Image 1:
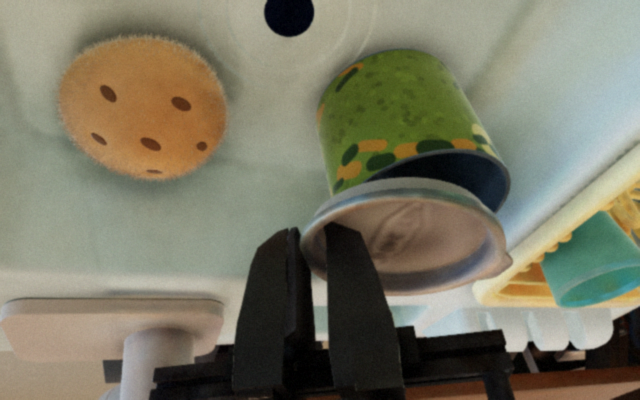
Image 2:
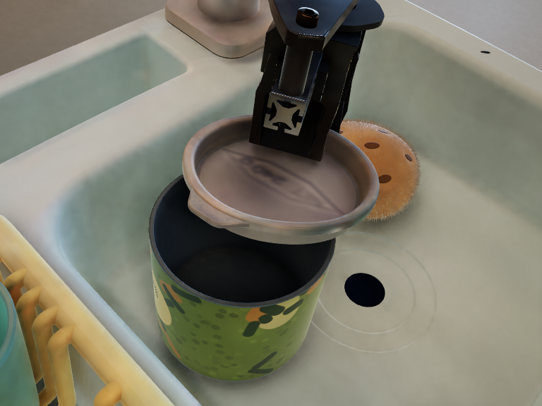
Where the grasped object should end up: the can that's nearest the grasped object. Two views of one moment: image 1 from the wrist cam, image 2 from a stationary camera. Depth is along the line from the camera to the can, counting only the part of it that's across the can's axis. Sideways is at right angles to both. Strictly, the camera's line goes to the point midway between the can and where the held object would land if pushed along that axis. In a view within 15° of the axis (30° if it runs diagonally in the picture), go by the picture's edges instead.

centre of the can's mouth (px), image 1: (423, 211)
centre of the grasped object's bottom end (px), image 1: (399, 231)
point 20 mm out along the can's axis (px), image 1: (441, 259)
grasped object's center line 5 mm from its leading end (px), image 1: (400, 244)
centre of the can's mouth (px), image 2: (243, 225)
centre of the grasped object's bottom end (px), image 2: (277, 186)
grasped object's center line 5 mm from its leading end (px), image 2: (279, 174)
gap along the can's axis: 10 mm
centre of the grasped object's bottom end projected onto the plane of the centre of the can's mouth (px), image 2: (274, 206)
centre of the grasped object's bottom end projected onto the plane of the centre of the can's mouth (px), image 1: (391, 207)
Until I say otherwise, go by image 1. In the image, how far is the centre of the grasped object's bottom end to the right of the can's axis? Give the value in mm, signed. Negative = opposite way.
-10
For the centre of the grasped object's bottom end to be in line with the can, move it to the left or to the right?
right
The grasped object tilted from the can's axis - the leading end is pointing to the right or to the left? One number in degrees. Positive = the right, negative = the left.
+11
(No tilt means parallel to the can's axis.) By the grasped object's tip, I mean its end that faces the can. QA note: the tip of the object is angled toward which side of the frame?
Right
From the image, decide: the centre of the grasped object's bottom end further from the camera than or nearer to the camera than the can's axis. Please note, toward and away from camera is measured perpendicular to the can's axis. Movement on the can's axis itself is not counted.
nearer
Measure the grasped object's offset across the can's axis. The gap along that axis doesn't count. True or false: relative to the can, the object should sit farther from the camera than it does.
True
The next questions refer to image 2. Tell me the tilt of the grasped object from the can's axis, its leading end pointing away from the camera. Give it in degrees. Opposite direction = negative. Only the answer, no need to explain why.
-11
